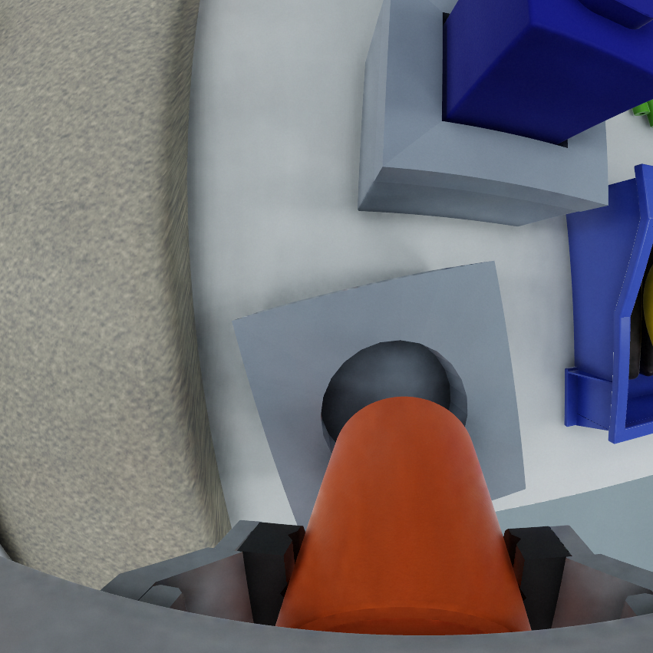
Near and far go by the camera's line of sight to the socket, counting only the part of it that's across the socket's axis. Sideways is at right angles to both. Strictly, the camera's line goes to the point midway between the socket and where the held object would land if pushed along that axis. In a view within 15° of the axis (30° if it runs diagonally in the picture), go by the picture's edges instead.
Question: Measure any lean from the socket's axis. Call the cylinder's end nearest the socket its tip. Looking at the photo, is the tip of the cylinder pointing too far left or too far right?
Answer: It's pointing too far right.
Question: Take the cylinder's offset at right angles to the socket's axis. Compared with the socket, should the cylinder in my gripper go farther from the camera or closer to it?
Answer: It should go closer to the camera.
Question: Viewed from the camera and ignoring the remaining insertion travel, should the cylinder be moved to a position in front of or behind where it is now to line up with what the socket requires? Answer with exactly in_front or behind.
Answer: in_front
